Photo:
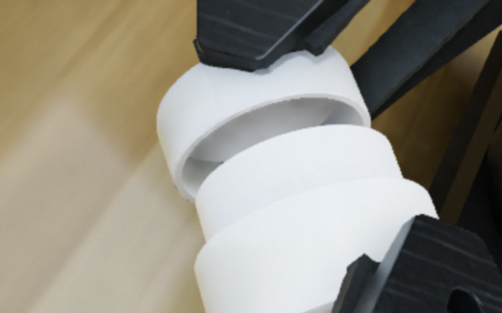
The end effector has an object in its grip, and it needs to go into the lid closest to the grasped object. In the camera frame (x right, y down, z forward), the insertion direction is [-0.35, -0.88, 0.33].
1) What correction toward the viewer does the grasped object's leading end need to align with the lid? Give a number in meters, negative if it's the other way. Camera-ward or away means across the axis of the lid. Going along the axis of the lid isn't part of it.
-0.0145
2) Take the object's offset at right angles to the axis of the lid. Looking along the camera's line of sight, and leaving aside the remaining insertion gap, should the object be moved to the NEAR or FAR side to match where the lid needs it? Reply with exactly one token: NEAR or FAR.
FAR
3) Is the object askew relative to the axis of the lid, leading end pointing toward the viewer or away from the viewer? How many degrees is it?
toward, 1 deg
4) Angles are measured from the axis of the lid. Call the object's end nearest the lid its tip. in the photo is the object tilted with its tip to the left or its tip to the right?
right
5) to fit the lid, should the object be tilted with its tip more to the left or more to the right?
left
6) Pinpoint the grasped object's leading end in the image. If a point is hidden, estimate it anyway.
(295, 181)
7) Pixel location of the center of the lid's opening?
(274, 156)
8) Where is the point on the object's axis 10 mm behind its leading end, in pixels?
(316, 243)
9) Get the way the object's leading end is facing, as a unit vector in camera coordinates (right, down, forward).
[-0.31, -0.90, 0.31]
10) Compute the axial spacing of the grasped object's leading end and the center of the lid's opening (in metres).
0.0127 m
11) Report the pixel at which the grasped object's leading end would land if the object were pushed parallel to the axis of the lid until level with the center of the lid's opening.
(267, 108)
